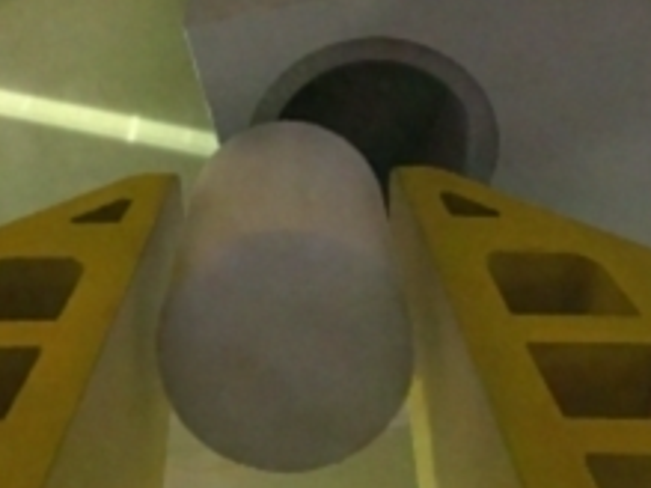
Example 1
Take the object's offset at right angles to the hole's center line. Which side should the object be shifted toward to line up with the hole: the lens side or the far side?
the lens side

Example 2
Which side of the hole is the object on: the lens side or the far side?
the far side

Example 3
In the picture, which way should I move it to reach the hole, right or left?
right

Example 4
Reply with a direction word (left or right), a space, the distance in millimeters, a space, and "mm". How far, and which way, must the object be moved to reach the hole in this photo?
right 11.5 mm

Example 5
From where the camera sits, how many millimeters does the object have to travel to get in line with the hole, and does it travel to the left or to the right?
11.5 mm, to the right

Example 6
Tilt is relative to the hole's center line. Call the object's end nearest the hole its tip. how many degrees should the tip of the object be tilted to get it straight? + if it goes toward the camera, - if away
+13°

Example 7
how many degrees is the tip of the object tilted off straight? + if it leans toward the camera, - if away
-13°
